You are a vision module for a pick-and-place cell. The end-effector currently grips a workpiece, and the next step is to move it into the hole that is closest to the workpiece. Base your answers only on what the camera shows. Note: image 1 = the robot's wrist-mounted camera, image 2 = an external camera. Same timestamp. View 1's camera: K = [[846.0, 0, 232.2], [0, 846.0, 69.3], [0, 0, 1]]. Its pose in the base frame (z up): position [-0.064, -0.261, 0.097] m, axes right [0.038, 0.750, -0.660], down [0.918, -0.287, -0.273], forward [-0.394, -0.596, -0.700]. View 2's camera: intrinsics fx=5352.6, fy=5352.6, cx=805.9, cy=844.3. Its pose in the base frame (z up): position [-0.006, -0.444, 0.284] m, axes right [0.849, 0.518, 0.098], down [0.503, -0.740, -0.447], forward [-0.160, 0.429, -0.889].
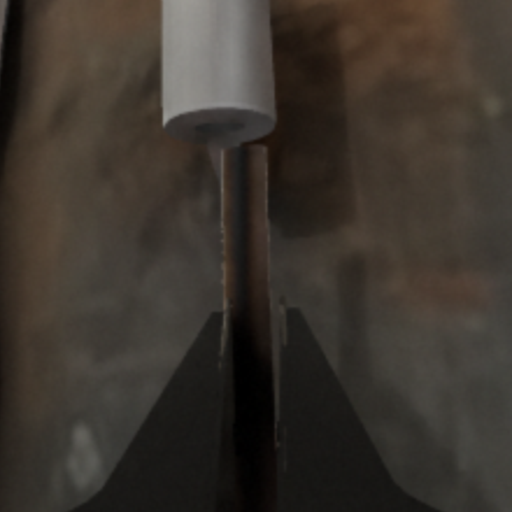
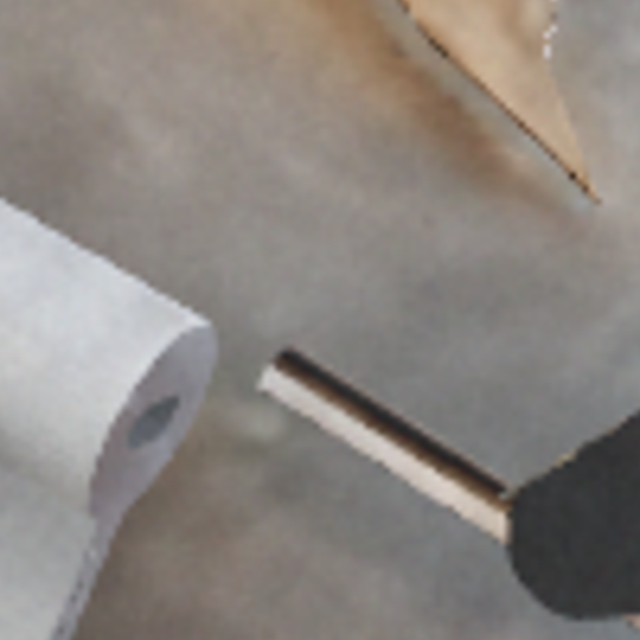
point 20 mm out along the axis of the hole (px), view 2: [459, 604]
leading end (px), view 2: [274, 364]
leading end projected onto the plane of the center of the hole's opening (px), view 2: [209, 326]
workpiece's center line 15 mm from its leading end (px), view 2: [502, 507]
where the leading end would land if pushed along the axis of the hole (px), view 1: [241, 108]
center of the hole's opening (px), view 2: [152, 423]
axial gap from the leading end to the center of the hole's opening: 4 mm
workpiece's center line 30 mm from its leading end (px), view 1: [256, 469]
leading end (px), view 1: [243, 147]
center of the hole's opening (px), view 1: [219, 127]
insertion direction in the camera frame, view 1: [-0.04, -0.92, 0.39]
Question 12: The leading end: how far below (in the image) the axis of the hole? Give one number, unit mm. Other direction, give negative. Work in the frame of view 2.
-6
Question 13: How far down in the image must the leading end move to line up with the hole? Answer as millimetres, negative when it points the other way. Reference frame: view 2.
6
